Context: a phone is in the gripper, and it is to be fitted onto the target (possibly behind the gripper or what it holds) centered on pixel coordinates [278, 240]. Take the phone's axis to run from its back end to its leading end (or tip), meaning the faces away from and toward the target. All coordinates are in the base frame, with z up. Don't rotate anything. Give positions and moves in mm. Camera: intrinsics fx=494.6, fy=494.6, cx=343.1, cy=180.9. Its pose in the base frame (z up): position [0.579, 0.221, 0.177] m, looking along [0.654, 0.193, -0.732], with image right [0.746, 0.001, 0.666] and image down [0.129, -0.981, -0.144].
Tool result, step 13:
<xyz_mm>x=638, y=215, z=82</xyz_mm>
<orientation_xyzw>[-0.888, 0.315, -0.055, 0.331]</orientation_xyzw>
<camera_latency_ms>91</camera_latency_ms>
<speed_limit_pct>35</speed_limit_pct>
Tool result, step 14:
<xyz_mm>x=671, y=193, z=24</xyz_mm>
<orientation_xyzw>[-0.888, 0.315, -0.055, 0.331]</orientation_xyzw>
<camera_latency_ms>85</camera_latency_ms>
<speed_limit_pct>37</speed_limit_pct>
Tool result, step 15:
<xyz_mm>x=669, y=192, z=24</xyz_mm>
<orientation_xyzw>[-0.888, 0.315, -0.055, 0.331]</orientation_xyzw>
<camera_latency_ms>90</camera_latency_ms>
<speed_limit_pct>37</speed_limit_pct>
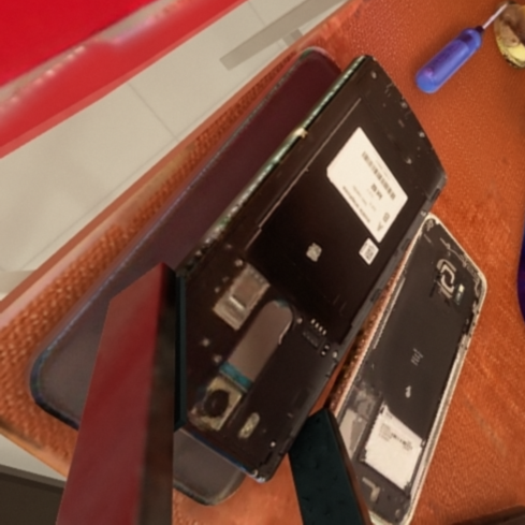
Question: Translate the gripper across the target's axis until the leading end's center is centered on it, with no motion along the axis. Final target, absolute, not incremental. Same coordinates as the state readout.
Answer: x=662, y=194, z=24
